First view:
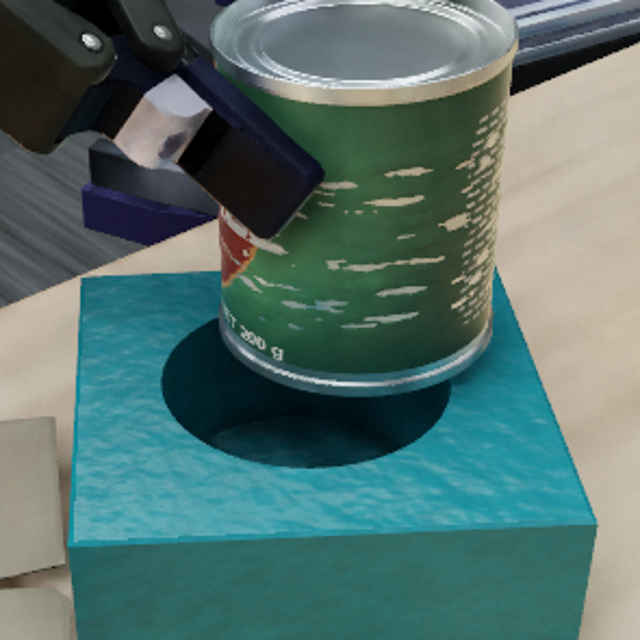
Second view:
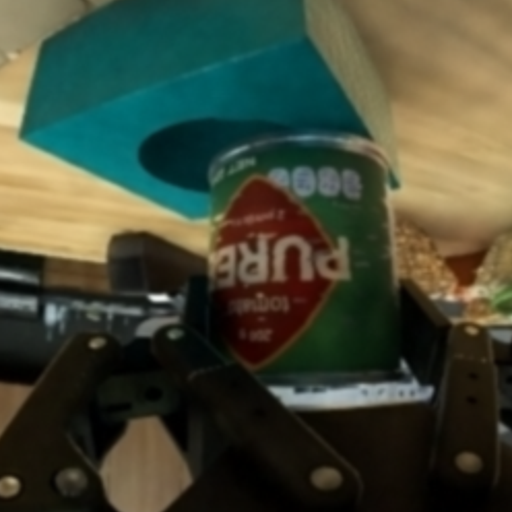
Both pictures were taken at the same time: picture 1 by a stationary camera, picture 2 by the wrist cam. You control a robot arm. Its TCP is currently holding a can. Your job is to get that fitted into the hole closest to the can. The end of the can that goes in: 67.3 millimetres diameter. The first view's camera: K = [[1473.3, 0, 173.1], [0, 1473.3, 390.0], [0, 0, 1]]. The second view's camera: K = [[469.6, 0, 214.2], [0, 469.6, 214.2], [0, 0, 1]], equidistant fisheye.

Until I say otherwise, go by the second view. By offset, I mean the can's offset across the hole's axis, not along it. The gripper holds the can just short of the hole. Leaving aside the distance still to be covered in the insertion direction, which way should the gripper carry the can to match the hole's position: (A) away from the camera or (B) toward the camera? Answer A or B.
B
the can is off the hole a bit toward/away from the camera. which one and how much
away, 3.6 mm
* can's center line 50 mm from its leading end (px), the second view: (303, 307)
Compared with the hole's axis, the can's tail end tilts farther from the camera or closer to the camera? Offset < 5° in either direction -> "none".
none
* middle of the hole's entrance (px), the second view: (231, 163)
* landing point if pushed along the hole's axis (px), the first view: (354, 327)
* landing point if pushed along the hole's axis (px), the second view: (299, 166)
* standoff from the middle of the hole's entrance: 2.1 mm
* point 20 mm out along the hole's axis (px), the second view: (229, 215)
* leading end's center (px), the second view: (299, 172)
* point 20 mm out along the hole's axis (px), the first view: (306, 307)
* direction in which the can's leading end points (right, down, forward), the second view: [0.03, -0.95, 0.32]
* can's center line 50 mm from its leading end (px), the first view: (359, 135)
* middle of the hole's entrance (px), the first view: (304, 378)
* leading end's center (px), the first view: (354, 320)
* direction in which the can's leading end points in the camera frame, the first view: [0.05, 0.82, 0.57]
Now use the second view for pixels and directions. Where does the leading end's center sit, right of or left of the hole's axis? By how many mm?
right, 25.1 mm
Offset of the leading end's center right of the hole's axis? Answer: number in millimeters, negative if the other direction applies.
+25.1
